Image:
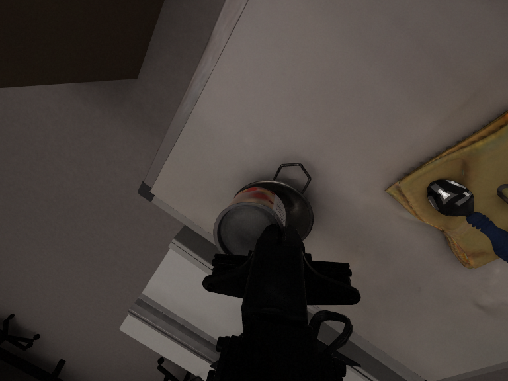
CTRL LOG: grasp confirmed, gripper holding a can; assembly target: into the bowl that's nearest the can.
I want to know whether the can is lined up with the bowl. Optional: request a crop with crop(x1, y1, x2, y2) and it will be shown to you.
crop(200, 140, 360, 300)
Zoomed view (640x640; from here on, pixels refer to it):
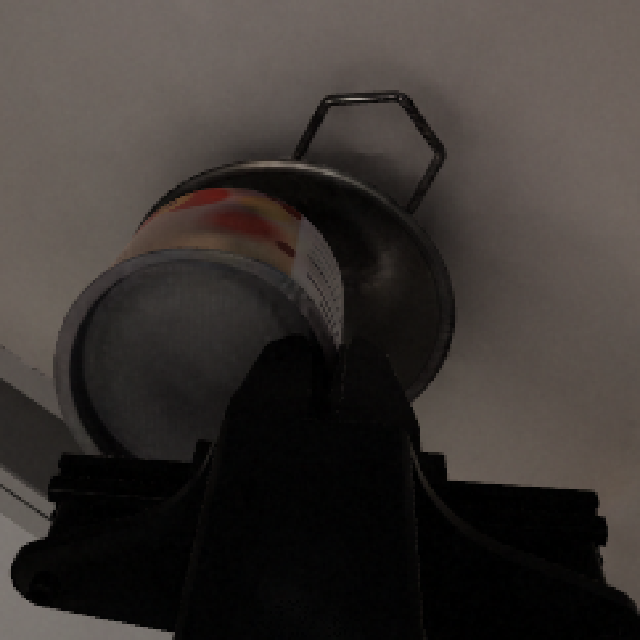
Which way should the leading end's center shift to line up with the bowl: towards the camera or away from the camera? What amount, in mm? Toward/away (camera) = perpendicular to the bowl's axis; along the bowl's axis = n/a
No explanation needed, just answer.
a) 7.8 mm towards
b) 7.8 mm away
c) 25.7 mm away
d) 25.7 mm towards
b
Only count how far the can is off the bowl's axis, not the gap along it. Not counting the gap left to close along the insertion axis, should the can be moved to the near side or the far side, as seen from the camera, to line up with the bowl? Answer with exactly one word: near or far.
far
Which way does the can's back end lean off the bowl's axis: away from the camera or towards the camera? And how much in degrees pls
12 degrees towards
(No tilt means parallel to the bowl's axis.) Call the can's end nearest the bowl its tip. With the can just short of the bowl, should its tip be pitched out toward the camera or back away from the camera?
Out toward the camera
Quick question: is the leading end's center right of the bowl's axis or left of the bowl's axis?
Left
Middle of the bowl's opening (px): (282, 311)
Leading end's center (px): (230, 294)
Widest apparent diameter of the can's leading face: 224 px
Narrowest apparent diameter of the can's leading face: 205 px
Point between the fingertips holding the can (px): (324, 378)
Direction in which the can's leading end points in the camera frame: [0.15, -0.28, 0.95]
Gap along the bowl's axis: 10.0 mm
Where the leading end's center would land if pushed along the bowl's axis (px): (237, 275)
